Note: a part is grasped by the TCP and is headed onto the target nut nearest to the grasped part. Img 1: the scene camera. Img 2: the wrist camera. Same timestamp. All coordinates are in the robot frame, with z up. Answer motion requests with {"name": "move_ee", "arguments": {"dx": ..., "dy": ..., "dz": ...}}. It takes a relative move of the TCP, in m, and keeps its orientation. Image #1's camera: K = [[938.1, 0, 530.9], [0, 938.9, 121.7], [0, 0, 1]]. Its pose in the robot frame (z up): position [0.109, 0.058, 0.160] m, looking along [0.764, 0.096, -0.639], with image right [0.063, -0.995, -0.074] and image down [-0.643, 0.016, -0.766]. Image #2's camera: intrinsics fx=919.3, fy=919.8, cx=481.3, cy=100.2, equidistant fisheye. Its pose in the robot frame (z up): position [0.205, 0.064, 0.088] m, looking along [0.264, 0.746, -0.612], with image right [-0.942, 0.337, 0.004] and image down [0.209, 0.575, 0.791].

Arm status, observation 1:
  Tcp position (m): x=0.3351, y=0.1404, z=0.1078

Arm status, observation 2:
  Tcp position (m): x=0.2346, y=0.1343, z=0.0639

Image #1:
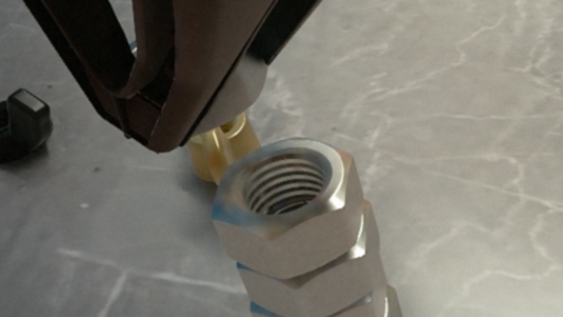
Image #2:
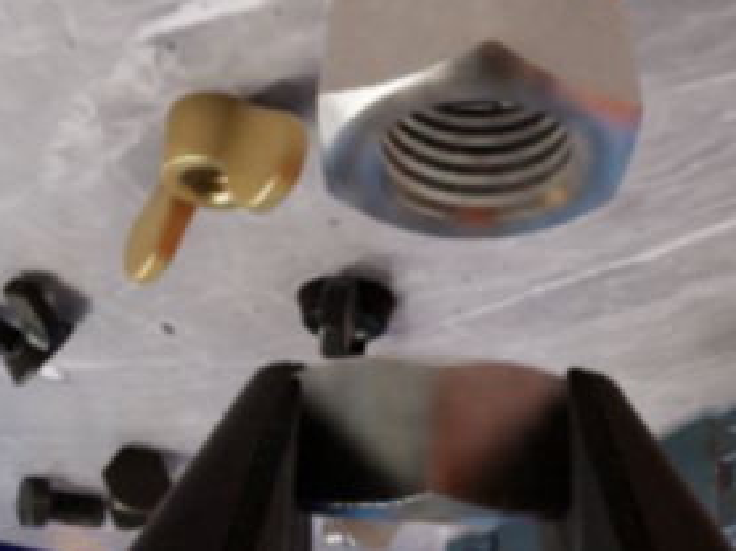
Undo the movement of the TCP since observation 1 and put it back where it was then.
{"name": "move_ee", "arguments": {"dx": 0.1005, "dy": 0.0061, "dz": 0.0439}}
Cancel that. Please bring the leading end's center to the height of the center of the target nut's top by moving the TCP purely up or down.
{"name": "move_ee", "arguments": {"dx": 0.0000, "dy": 0.0000, "dz": -0.0105}}
